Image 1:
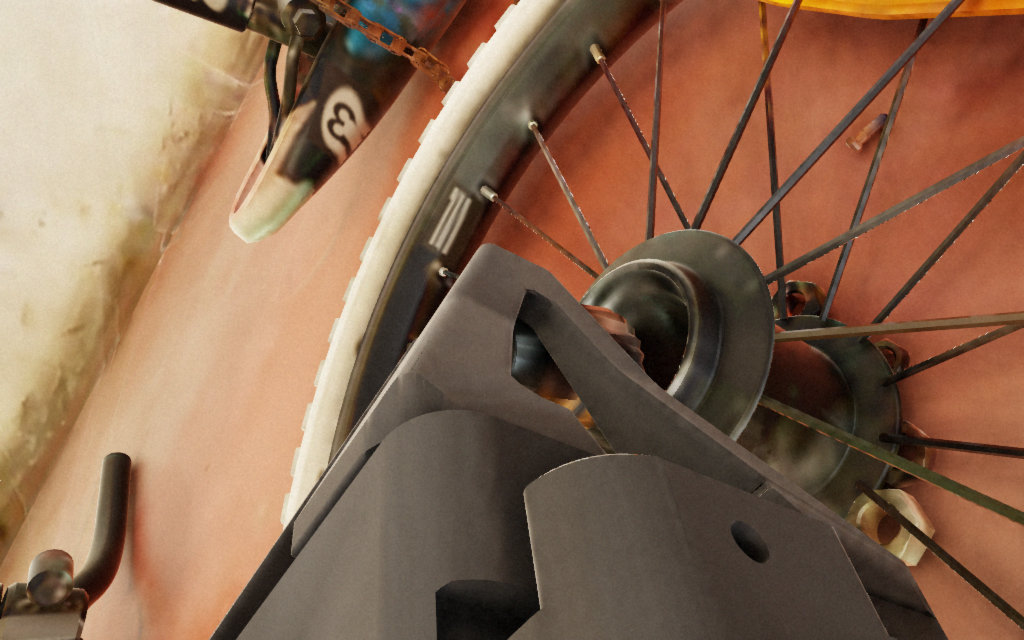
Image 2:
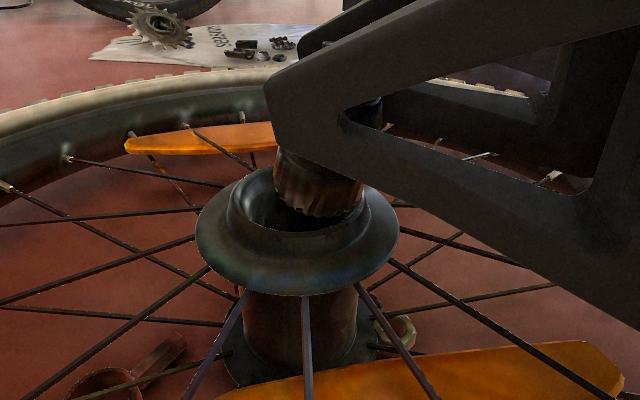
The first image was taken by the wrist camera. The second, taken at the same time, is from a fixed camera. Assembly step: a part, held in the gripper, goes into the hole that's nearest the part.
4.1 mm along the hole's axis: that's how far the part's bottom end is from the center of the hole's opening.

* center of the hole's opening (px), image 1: [618, 344]
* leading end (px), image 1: [602, 368]
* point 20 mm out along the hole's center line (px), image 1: [547, 309]
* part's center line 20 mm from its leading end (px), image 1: [527, 359]
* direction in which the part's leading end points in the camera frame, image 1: [0.75, 0.12, 0.65]
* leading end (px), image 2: [315, 189]
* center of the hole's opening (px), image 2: [298, 192]
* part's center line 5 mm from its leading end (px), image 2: [319, 175]
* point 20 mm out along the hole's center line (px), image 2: [297, 126]
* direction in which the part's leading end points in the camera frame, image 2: [-0.20, 0.71, 0.68]
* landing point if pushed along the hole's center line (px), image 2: [315, 201]
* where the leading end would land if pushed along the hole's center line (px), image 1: [616, 375]
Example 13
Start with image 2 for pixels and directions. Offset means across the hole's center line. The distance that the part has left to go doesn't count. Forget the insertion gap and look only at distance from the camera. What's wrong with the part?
Too close to the camera.
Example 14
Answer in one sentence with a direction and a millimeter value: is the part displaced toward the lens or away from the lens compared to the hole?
It is displaced 5 mm toward the lens.
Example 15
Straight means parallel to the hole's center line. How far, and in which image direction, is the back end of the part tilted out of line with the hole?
10° to the right
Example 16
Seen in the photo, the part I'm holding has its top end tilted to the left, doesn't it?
No
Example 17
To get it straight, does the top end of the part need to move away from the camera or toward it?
Away
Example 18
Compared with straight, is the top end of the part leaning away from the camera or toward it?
Toward
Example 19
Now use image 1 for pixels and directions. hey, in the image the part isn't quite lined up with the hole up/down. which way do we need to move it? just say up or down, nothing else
up
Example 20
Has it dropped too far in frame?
Yes
